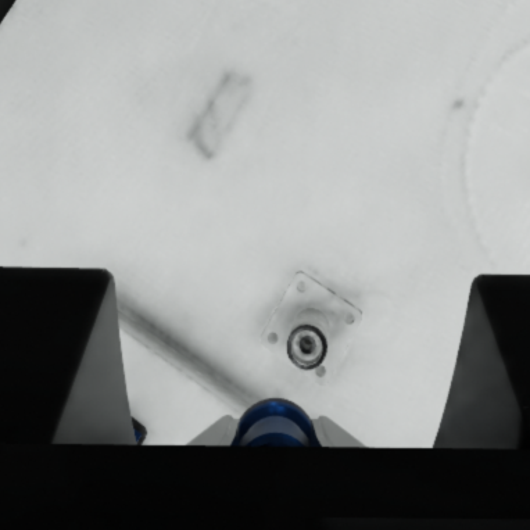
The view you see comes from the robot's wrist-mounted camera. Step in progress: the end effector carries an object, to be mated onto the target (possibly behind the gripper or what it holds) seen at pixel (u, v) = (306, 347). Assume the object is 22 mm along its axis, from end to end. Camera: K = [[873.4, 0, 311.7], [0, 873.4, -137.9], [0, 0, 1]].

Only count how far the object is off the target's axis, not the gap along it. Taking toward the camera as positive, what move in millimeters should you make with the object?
7 mm

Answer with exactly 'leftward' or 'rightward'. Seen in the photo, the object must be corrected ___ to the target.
rightward
